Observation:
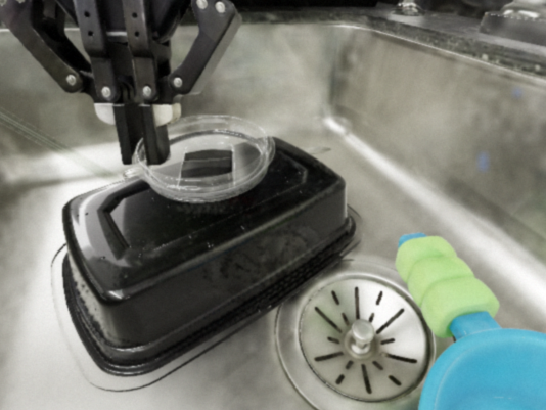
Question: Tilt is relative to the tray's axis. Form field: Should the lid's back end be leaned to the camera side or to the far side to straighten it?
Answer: The back end should be leaned 4° to the far side.
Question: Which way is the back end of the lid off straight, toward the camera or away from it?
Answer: Toward the camera, by 4°.
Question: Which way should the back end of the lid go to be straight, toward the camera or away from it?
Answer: Away from the camera, by 4°.
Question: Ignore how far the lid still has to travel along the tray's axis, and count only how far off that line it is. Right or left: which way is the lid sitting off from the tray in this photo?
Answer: left
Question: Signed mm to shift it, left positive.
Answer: -1.3 mm
